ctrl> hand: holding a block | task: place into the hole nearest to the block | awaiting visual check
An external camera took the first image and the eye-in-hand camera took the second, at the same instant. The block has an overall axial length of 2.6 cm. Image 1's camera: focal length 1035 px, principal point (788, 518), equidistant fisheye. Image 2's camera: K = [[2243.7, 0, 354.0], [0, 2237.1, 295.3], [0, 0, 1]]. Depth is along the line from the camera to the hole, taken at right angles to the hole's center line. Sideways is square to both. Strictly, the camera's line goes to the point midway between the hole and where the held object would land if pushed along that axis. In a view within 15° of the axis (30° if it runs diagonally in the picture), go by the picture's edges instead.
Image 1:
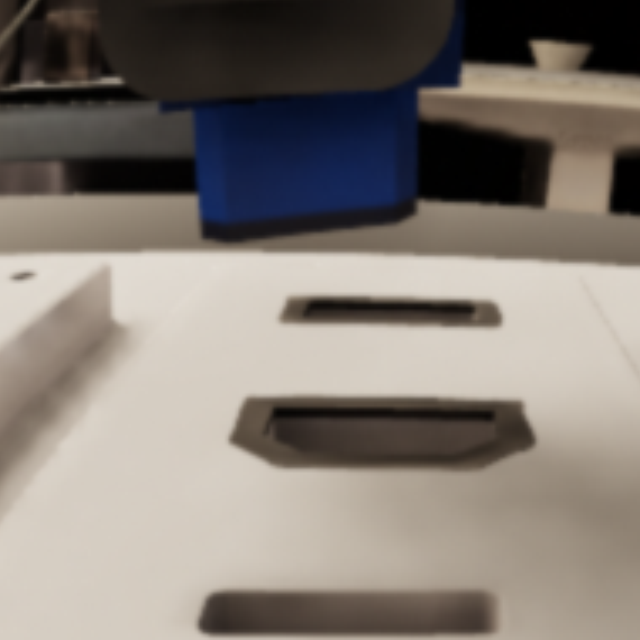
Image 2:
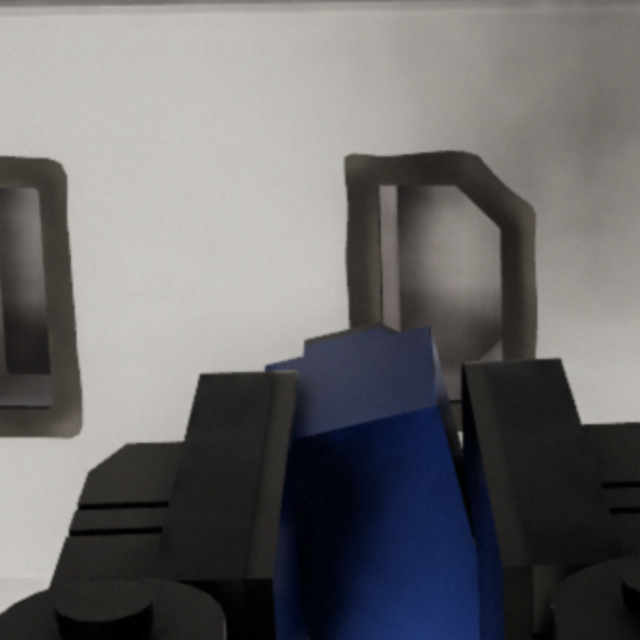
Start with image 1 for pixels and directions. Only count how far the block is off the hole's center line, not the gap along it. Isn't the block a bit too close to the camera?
No
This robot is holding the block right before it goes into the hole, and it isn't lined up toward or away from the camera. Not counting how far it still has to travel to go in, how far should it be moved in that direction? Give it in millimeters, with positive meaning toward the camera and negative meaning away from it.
+3.3 mm
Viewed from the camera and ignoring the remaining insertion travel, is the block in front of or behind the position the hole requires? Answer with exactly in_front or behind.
behind
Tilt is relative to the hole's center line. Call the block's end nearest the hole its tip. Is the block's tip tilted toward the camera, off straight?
No.
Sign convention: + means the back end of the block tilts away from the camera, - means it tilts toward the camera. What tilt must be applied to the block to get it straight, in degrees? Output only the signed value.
+8
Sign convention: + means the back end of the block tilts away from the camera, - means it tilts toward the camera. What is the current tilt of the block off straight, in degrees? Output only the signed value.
-8
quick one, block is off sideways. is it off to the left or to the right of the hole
to the left
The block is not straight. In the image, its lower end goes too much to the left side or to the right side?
right
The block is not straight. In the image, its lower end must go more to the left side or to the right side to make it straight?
left
